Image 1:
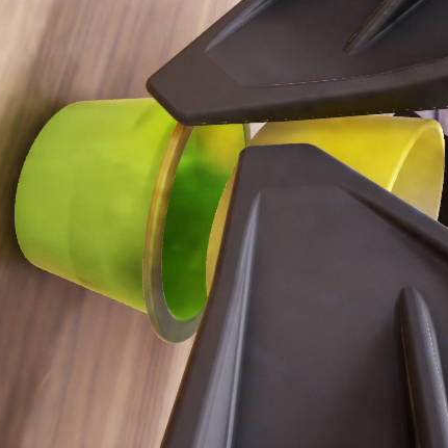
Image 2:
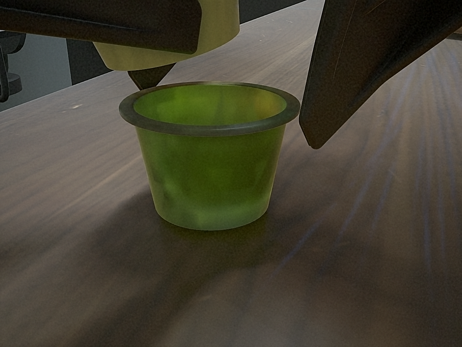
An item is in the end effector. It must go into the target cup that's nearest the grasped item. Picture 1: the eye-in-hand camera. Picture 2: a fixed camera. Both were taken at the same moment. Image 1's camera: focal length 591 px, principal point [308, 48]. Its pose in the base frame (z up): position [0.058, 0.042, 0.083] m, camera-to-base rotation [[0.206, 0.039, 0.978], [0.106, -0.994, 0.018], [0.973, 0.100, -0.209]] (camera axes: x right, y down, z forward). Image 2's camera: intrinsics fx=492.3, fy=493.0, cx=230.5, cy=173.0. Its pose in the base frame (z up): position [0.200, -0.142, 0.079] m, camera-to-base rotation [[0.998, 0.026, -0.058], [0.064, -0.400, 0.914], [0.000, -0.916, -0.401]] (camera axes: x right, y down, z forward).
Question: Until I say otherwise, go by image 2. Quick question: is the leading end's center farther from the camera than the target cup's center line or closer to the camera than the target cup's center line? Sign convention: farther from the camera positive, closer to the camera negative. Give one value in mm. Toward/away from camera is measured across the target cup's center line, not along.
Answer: +5.2
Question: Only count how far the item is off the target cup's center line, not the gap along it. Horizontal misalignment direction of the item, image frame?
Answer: left
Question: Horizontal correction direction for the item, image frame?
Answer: right
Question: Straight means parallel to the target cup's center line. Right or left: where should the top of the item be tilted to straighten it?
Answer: right
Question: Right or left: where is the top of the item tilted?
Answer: left
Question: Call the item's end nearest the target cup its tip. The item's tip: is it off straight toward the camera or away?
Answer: Away, by 4°.
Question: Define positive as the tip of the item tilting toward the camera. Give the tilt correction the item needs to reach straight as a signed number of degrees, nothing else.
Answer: 4
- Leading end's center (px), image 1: [269, 213]
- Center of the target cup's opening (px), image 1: [211, 205]
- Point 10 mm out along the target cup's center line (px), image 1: [254, 212]
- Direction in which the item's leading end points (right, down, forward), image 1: [-0.89, -0.19, 0.42]
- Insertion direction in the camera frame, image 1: [-0.97, -0.10, 0.21]
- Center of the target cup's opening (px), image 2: [210, 101]
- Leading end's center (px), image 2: [172, 46]
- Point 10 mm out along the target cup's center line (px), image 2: [209, 69]
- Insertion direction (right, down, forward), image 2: [0.00, 0.92, 0.40]
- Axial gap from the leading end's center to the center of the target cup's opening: 16.3 mm
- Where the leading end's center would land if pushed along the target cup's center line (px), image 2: [175, 97]
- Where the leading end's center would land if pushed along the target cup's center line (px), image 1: [192, 201]
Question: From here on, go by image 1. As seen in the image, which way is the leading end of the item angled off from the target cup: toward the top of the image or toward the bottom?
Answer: top
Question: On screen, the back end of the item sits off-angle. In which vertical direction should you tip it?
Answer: Up
